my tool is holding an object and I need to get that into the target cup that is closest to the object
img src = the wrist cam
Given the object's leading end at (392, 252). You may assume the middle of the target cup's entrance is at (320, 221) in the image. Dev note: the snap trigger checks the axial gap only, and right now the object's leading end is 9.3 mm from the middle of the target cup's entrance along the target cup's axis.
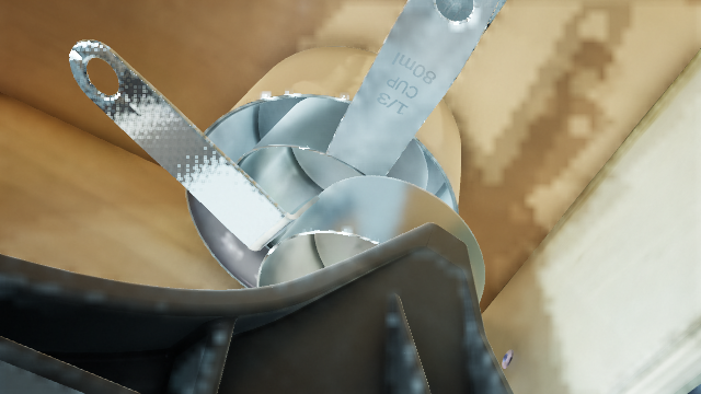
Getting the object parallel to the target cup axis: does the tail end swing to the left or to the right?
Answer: Right
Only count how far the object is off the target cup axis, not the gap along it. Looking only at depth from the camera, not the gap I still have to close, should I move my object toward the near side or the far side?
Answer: Toward the far side.
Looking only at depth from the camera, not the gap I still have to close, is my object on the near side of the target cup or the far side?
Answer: It's on the near side.
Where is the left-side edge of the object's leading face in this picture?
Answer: (310, 211)
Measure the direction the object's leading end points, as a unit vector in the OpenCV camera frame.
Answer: [0.38, -0.55, 0.74]
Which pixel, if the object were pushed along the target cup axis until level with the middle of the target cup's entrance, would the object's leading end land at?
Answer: (399, 231)
